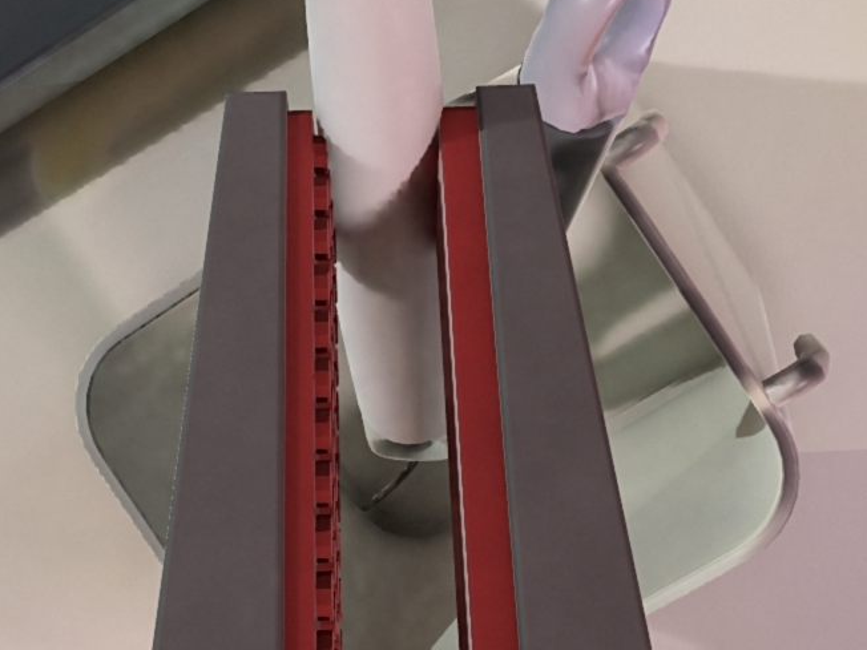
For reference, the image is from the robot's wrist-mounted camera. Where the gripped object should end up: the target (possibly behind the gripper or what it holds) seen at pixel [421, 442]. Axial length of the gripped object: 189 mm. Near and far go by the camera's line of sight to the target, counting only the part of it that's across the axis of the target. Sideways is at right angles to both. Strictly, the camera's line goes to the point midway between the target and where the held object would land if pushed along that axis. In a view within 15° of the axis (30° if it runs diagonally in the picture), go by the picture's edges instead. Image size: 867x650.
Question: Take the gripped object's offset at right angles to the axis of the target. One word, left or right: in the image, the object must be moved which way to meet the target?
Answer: right
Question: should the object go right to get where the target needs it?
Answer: yes
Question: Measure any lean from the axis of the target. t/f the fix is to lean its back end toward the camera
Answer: false
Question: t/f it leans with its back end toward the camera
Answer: true
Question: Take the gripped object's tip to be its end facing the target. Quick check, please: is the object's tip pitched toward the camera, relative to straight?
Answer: No
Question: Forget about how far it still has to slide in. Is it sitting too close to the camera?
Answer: Yes
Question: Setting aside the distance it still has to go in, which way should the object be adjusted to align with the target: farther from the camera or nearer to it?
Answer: Farther
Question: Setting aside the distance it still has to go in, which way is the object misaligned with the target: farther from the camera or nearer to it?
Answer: Nearer
